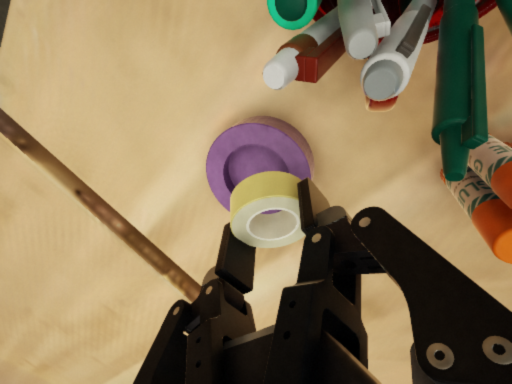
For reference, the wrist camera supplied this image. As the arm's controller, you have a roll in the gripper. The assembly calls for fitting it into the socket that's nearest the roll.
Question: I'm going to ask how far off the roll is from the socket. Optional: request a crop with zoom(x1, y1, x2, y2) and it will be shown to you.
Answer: zoom(180, 80, 420, 320)
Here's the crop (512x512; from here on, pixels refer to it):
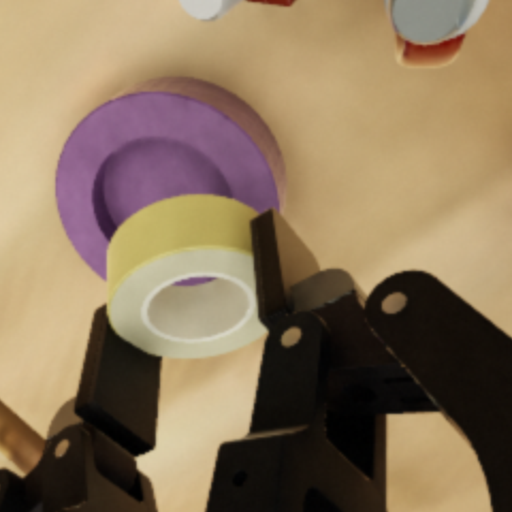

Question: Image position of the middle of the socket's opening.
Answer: (161, 208)

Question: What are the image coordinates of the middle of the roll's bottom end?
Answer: (190, 255)

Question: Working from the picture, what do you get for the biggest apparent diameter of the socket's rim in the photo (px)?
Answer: 149

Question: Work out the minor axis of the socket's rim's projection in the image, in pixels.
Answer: 130

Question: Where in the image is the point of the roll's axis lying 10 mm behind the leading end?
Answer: (194, 284)

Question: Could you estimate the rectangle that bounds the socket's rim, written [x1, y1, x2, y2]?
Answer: [92, 136, 234, 273]

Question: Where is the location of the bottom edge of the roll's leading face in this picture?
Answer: (186, 307)

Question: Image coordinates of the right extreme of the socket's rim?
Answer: (235, 217)

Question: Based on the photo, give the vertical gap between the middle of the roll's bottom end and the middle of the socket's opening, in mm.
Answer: 41.8

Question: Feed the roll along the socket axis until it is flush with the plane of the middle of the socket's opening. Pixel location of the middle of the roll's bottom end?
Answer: (221, 196)

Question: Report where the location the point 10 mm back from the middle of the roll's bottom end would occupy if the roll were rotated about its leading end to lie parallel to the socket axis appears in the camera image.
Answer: (181, 273)

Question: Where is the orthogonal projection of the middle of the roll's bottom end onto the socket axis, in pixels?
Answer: (119, 267)

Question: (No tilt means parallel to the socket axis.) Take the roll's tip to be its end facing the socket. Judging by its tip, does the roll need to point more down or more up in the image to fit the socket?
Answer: down

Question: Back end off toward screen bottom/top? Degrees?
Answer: Toward screen bottom, 19°

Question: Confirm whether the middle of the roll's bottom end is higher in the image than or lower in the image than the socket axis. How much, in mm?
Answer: 6.9 mm higher

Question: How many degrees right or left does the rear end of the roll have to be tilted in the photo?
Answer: 20° left.

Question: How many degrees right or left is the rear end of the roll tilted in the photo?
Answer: 20° right.

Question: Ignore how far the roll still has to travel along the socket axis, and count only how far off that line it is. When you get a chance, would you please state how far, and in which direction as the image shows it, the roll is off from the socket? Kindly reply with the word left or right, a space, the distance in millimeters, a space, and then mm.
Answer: right 20.5 mm

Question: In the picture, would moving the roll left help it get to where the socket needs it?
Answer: Yes

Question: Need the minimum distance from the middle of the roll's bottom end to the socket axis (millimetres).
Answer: 21.7
